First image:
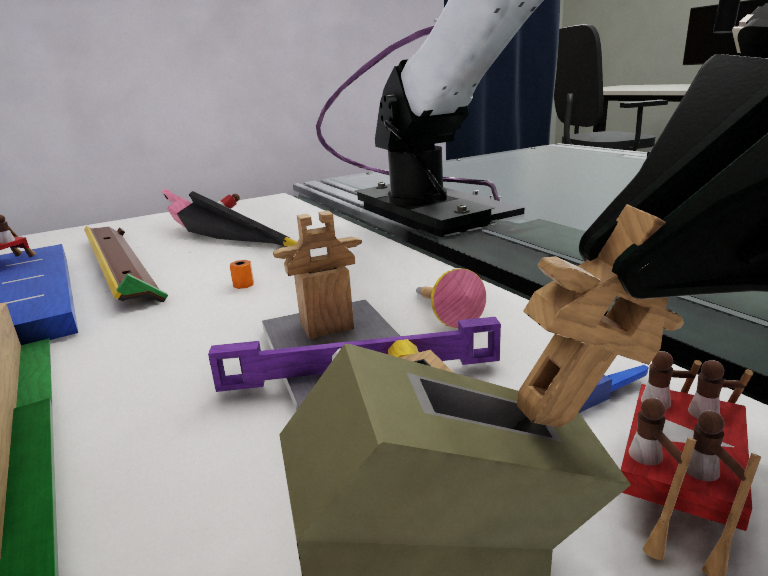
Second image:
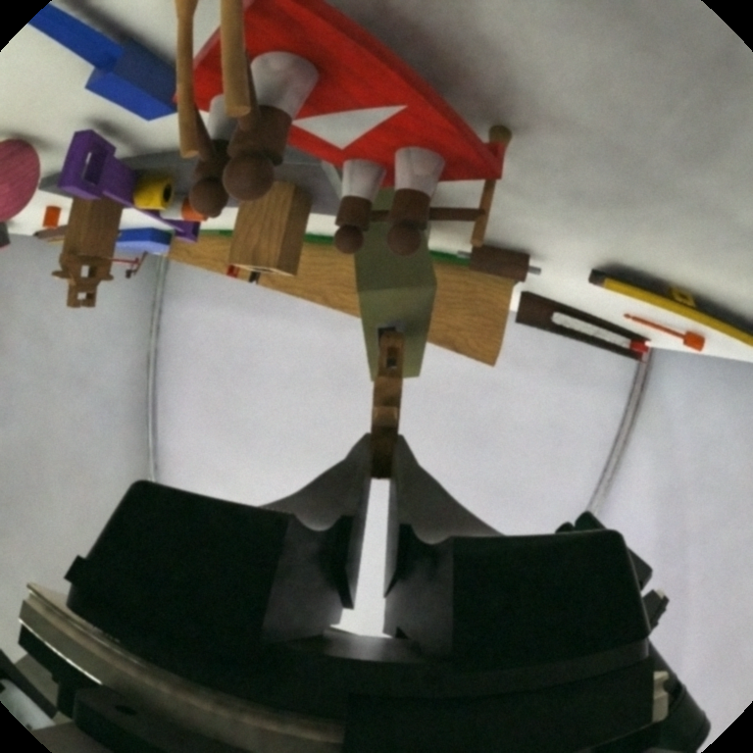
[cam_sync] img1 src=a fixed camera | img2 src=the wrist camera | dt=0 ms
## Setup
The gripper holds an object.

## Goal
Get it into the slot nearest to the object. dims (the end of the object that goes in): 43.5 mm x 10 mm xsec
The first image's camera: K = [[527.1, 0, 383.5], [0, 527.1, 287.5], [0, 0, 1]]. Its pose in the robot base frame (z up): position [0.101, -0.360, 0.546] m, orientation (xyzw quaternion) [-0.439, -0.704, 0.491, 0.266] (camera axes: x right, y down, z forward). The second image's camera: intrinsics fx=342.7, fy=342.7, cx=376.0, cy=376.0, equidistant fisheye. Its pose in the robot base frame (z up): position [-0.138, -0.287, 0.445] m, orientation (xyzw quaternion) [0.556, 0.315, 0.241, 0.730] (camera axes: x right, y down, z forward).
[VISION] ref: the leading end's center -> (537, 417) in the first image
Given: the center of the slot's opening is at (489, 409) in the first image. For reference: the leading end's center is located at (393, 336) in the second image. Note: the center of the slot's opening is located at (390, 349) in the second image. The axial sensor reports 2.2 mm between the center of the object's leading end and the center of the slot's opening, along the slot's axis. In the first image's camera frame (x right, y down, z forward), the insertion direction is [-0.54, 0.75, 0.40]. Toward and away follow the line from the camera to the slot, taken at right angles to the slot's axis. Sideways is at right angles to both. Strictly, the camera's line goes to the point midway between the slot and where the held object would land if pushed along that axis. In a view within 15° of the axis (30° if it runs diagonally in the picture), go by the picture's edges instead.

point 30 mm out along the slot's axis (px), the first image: (566, 328)
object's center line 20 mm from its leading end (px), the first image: (576, 358)
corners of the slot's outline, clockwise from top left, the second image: (377, 328), (403, 325), (400, 366), (380, 368)
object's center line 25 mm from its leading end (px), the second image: (388, 391)
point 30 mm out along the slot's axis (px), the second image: (398, 409)
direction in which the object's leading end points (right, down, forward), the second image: [0.09, -0.94, 0.32]
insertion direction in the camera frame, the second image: [-0.10, -0.93, 0.36]
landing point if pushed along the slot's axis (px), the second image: (392, 332)
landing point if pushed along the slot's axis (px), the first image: (532, 422)

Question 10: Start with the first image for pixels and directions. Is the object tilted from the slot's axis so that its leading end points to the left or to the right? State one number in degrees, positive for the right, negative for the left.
10

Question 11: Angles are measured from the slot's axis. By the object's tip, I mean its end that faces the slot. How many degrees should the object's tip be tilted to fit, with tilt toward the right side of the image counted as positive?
-10°

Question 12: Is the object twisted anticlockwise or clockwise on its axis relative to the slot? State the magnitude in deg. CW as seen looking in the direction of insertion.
1 degree clockwise

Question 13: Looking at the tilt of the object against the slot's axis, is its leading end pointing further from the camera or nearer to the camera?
nearer

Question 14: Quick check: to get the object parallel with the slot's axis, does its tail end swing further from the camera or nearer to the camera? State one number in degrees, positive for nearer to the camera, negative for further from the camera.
4

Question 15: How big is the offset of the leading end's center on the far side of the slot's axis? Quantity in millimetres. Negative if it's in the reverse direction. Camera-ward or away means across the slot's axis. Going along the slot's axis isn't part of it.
13.5

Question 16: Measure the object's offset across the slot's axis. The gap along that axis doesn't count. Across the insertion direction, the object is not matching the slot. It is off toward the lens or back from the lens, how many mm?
Back from the lens, 13.5 mm.

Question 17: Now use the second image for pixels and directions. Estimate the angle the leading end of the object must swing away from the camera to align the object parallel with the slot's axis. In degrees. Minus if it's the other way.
1
